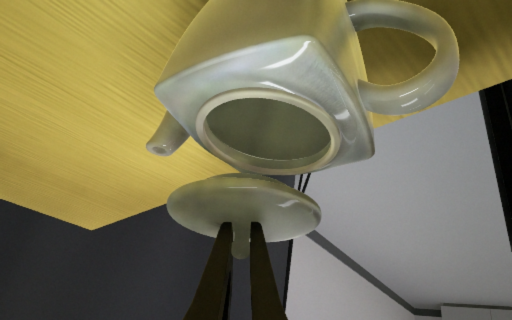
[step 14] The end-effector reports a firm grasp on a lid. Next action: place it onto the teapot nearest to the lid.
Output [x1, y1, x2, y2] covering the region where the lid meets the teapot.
[110, 30, 390, 310]
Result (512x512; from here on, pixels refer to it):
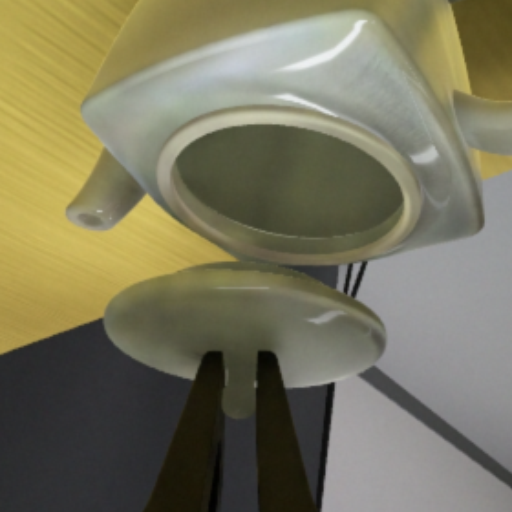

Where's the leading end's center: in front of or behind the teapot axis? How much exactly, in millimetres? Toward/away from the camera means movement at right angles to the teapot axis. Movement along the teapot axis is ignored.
Behind, 26.7 mm

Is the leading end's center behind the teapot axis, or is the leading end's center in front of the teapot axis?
Behind

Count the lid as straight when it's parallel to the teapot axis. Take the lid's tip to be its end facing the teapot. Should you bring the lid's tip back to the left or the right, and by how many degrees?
The right, 5°

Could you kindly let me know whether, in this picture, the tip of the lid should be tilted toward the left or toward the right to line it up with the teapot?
The tip should be tilted toward the right.

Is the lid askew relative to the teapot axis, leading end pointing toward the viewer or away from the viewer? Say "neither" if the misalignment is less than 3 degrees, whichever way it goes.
neither

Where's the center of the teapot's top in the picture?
(285, 202)

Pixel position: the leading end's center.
(248, 303)

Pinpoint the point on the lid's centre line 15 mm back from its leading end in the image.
(242, 372)

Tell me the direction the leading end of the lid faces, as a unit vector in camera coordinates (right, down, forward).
[0.07, -0.86, 0.50]

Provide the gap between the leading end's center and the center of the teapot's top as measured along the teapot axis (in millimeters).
9.2 mm

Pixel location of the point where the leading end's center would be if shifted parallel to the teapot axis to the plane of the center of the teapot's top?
(255, 265)

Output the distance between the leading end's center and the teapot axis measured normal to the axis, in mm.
26.9 mm
